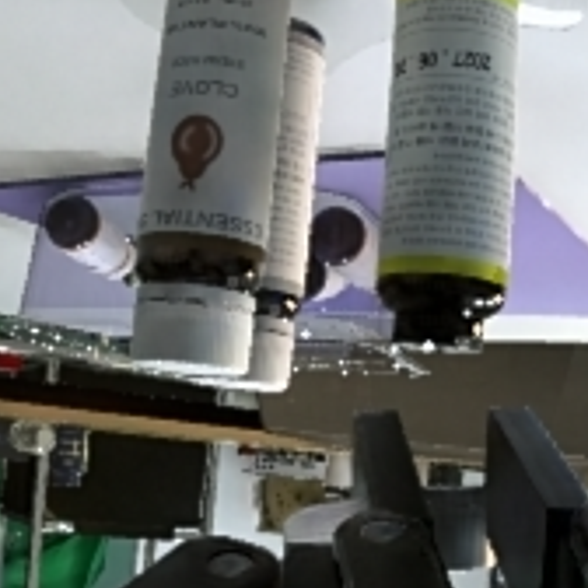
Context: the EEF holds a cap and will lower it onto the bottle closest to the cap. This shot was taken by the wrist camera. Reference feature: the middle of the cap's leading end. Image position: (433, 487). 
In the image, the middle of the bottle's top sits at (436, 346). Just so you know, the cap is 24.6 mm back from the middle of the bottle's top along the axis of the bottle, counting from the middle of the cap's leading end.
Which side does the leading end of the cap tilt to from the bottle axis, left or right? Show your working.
Leading end at (433, 487)
10 mm back along its center line: (434, 545)
If it were straight, that would be at (427, 545)
The difference has a component of 7.3 px right
At about 5.85 px/mm, that's 7.3 / 5.85 = 1.2 mm
Its rear end leans asin(1.2 / 10) = 7° that way, so its leading end points left
=> left

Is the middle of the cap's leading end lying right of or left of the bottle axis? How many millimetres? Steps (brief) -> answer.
Leading end at (433, 487), bottle at (436, 346)
Gap along the axis ≈ 24.6 mm
Pushed straight on, it lands at (445, 343)
Its miss has a component of 9.1 px right
Scale that way ≈ 5.72 px/mm
Offset = 9.1 / 5.72 = 1.6 mm
=> right, 1.6 mm
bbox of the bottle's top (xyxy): [391, 339, 481, 352]
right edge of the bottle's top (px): (481, 350)
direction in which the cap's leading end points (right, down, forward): [-0.02, -0.99, 0.10]
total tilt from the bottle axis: 7°
